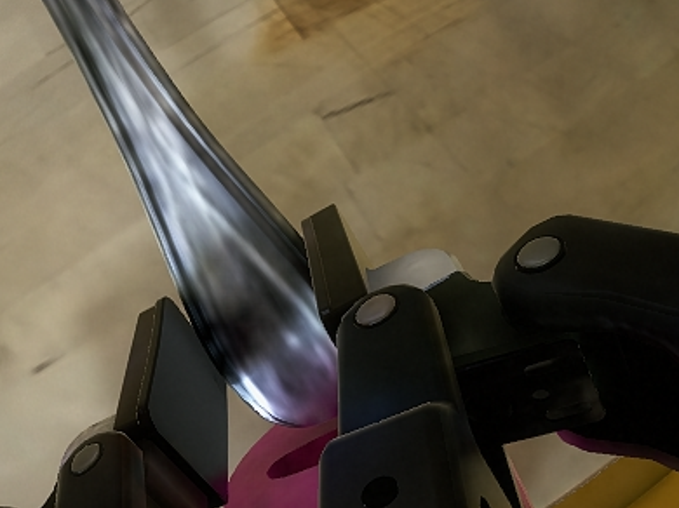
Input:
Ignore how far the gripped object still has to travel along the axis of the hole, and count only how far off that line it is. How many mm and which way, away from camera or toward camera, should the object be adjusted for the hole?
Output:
6.1 mm toward the camera.
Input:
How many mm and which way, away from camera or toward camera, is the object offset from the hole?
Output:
6.1 mm away from the camera.
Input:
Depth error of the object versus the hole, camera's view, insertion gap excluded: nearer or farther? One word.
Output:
farther
